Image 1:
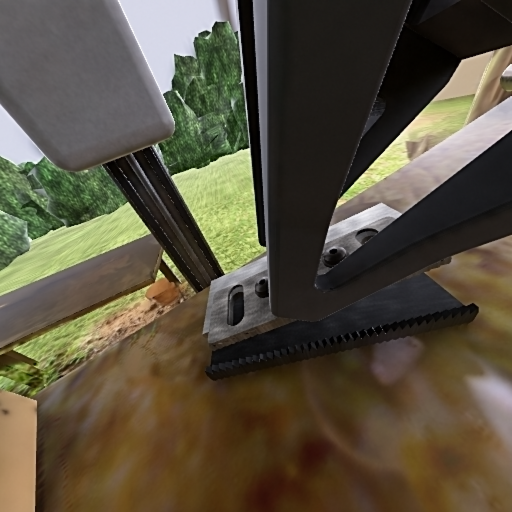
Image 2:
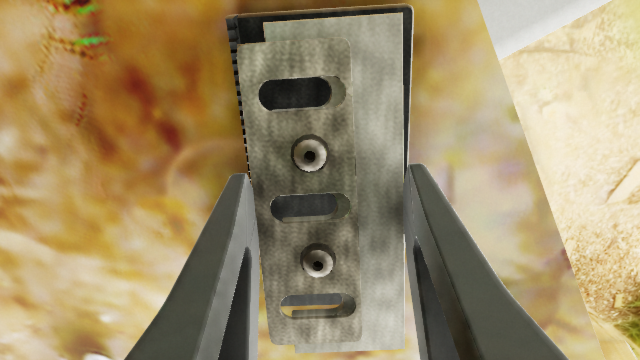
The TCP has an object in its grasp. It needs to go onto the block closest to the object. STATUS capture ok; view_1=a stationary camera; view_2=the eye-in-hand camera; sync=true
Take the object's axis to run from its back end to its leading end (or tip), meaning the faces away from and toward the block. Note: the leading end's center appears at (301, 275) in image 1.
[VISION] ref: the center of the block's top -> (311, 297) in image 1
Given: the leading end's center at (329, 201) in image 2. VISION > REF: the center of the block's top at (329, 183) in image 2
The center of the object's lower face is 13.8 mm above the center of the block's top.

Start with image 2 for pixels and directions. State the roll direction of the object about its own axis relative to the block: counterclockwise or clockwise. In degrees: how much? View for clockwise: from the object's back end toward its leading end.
clockwise, 1°

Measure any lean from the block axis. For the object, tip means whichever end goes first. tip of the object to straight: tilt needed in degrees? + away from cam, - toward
-10°

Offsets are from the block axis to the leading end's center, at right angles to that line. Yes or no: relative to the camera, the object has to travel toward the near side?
No

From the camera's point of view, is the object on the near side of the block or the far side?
The near side.
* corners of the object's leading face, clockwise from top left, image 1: (214, 284), (382, 208), (467, 257), (204, 355)
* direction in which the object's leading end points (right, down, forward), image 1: [0.45, 0.71, 0.54]
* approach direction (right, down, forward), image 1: [0.30, 0.76, 0.58]
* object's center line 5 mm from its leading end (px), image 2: (329, 208)
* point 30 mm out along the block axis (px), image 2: (329, 247)
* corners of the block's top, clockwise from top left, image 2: (221, 19), (412, 3), (407, 302), (272, 308)
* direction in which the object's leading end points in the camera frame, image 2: [0.02, -0.28, 0.96]
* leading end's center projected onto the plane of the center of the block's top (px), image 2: (329, 176)
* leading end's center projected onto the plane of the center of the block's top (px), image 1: (306, 298)
